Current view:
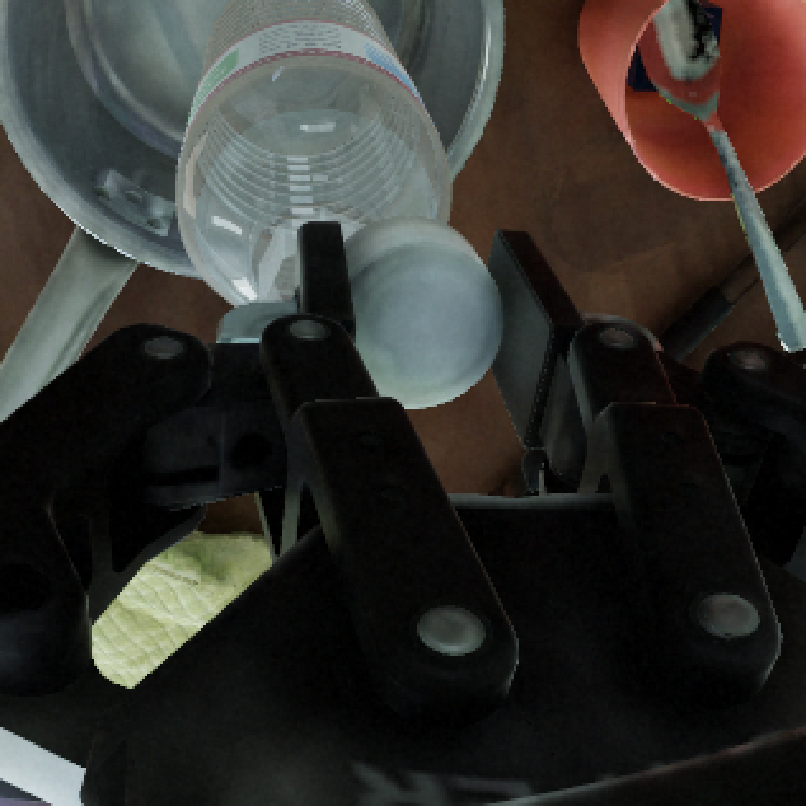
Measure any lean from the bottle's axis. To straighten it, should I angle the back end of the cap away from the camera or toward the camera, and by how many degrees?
Away from the camera, 7 degrees
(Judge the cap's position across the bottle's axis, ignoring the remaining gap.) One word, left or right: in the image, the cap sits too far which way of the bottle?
right
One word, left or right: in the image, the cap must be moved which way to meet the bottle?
left
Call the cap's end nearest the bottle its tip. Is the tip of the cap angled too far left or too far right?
Too far left
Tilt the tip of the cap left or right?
Right
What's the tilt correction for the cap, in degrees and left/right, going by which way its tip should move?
3° right
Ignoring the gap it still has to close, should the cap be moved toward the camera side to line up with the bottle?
No
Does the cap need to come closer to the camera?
No.
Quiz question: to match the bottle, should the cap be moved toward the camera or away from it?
Away from it
